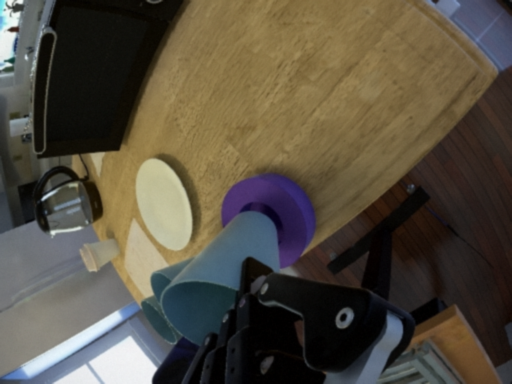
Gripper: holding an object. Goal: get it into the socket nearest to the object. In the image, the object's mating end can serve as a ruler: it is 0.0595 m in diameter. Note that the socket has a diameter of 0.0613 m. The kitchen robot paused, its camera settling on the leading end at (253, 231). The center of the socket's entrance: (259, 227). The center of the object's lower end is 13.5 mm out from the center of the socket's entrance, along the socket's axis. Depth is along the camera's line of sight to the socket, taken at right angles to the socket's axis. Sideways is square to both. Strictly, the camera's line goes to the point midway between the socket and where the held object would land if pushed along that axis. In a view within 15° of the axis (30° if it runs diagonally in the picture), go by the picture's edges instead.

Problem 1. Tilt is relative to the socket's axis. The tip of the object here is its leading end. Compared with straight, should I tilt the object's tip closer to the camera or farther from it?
Closer to the camera.
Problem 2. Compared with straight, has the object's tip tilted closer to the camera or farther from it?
Farther from the camera.
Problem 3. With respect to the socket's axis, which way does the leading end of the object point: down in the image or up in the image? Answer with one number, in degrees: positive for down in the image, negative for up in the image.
-18
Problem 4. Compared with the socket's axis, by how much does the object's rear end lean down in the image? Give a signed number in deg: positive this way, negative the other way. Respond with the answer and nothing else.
18
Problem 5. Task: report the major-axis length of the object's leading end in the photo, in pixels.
47
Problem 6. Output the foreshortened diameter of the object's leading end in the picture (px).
39
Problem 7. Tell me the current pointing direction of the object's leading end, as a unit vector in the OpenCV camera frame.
[0.17, -0.36, 0.91]
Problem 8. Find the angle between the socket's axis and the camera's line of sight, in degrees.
39
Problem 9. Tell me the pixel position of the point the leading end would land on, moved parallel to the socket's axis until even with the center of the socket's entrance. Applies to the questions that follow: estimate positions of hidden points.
(259, 227)
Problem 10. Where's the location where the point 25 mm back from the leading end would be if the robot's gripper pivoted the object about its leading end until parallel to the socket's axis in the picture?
(240, 240)
